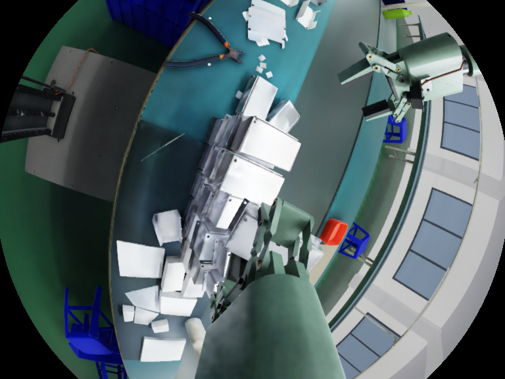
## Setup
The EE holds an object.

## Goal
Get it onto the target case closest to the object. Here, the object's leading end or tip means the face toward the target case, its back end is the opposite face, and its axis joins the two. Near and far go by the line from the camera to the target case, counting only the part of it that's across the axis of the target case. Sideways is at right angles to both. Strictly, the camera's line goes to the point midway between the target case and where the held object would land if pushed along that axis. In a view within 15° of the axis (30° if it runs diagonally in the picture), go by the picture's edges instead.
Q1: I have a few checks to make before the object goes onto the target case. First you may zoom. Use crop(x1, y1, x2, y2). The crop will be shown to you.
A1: crop(170, 130, 360, 320)
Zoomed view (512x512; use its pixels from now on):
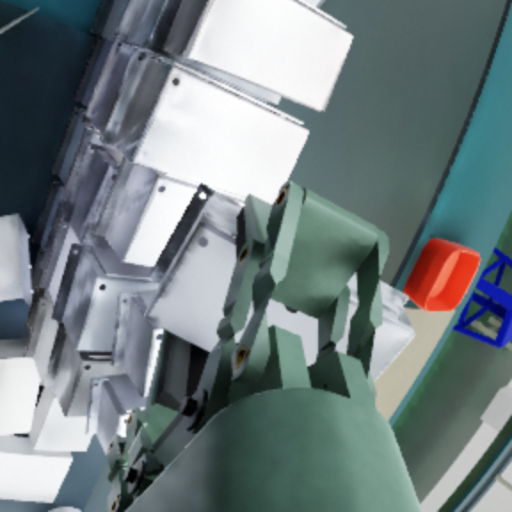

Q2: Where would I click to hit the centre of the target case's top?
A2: [214, 238]

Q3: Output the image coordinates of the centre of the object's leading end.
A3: [279, 289]

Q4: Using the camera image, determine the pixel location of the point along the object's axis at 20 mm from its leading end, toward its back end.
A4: [279, 313]

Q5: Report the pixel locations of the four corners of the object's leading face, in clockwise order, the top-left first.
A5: [200, 182], [409, 296], [344, 375], [147, 276]

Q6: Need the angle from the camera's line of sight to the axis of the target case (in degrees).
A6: 41.2

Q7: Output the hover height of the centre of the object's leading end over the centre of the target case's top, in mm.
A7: 68.4

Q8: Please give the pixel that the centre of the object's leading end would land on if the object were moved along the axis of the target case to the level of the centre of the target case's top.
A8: [207, 226]

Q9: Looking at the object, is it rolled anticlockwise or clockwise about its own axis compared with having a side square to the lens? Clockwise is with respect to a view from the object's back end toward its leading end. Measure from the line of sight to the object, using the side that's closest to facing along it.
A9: clockwise

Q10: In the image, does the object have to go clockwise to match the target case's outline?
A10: No.

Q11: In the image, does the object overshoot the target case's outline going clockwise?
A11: Yes.

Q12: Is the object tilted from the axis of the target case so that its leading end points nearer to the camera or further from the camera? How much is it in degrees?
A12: 30.5° further

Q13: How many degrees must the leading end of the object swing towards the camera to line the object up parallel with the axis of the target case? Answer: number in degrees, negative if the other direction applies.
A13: +30.5

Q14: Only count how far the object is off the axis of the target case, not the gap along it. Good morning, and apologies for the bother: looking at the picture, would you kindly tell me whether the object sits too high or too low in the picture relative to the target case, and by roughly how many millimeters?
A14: Too high, by 2.7 mm

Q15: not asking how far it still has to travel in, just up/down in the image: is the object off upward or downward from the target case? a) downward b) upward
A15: b

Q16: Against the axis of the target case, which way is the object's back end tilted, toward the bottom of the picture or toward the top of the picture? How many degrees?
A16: 22.4° down

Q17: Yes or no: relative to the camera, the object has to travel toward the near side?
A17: No

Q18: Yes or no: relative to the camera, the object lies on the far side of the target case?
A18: No
